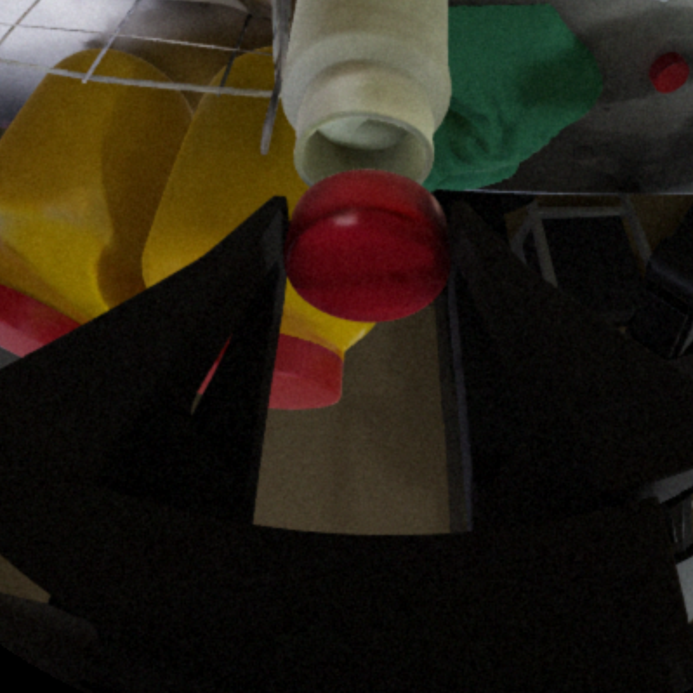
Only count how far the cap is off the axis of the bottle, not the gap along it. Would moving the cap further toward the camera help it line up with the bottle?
Yes

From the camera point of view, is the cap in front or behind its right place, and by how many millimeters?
Behind, 15.9 mm

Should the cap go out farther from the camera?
No

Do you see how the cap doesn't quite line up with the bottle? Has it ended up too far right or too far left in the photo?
It's ended up too far right.

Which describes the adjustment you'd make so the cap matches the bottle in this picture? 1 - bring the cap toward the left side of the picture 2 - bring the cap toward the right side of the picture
1

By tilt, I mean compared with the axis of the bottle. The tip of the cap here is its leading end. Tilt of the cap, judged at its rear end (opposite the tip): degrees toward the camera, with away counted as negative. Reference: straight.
17°

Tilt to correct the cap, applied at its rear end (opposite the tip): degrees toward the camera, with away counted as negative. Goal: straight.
-17°

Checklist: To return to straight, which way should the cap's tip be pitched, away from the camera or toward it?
The tip should be pitched 17° toward the camera.
